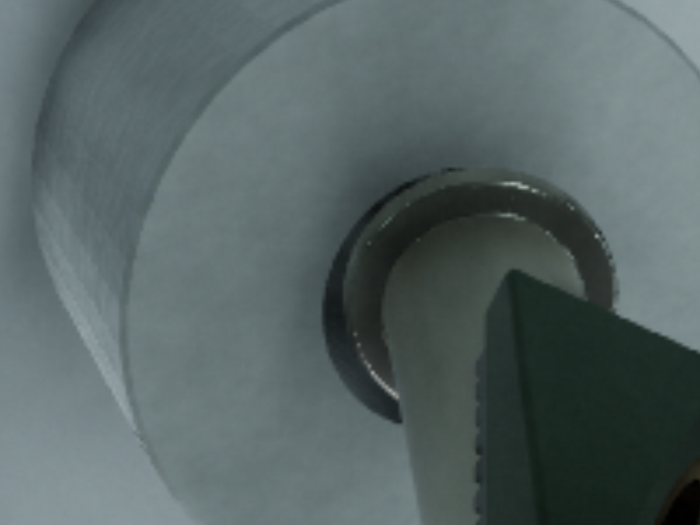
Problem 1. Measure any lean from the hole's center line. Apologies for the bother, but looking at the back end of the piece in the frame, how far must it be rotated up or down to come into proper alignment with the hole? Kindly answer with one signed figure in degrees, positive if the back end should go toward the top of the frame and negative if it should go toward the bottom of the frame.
+8°
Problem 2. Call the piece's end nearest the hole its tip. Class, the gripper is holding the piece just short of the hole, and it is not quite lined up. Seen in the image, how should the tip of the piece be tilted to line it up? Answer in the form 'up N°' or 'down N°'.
down 8°
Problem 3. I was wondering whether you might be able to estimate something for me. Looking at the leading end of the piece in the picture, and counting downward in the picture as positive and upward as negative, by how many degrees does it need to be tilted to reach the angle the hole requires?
+8°
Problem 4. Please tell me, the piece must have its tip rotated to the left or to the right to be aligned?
To the left.
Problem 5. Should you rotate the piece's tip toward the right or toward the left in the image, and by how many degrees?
Toward the left, 14°
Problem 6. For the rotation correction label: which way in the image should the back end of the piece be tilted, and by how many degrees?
Right, 14°
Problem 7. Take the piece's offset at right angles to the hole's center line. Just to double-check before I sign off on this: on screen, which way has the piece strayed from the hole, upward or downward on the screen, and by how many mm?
Upward, 5.2 mm
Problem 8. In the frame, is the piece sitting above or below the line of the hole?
Above
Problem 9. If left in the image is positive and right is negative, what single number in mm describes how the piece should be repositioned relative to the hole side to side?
-1.9 mm
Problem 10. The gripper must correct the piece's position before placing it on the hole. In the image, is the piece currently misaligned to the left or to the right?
To the left
